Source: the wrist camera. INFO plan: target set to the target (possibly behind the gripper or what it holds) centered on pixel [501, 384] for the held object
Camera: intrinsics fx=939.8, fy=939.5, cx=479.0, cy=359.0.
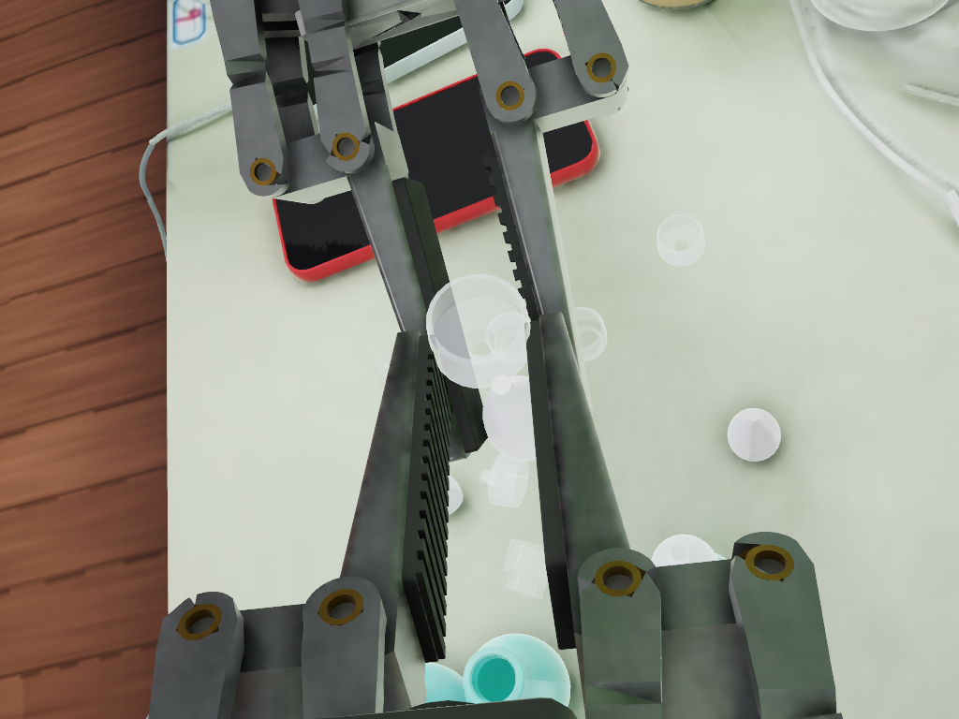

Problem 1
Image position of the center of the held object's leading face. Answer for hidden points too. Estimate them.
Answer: (483,354)
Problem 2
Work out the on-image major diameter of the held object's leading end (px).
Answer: 26
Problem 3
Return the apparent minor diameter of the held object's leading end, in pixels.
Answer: 24
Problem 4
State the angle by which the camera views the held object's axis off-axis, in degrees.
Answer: 24
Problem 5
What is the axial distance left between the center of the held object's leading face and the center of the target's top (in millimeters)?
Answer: 17.4
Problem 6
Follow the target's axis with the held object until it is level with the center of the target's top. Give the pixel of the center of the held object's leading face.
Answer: (504,385)
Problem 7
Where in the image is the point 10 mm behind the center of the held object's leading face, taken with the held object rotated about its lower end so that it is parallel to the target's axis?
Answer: (470,334)
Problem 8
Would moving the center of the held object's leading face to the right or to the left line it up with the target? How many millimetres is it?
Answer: 0.7 mm left
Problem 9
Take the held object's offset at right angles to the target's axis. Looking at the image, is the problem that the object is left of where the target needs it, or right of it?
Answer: It's right of it.
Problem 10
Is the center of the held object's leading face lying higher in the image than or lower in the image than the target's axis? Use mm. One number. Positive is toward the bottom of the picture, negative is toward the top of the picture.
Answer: 0.1
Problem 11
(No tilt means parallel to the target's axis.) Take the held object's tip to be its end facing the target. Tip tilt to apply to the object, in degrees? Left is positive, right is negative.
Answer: -10°
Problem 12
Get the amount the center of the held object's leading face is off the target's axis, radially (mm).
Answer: 0.7
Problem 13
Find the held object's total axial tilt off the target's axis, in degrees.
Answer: 10
